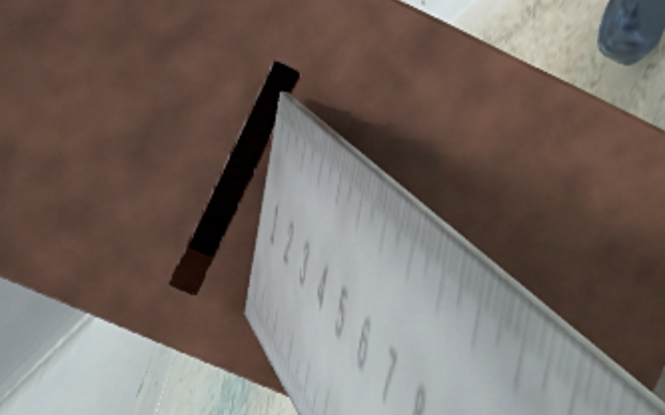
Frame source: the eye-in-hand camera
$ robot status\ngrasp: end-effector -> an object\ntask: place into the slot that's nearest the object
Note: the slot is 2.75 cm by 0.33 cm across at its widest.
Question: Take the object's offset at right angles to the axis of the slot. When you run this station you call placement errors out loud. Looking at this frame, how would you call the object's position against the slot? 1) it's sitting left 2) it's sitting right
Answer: 2
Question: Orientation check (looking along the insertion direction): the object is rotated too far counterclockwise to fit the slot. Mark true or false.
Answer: True
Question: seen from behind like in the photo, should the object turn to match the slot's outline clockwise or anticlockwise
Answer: clockwise
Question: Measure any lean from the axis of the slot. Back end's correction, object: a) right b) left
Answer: b
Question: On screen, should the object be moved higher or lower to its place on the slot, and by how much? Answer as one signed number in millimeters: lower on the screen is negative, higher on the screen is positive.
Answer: +2.7 mm
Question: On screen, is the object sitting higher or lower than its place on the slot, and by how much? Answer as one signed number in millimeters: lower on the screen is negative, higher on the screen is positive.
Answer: -2.7 mm
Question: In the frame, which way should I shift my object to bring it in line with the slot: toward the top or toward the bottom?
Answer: top
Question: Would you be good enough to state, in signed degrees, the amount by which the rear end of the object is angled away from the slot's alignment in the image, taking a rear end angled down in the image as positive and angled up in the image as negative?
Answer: +3.8°
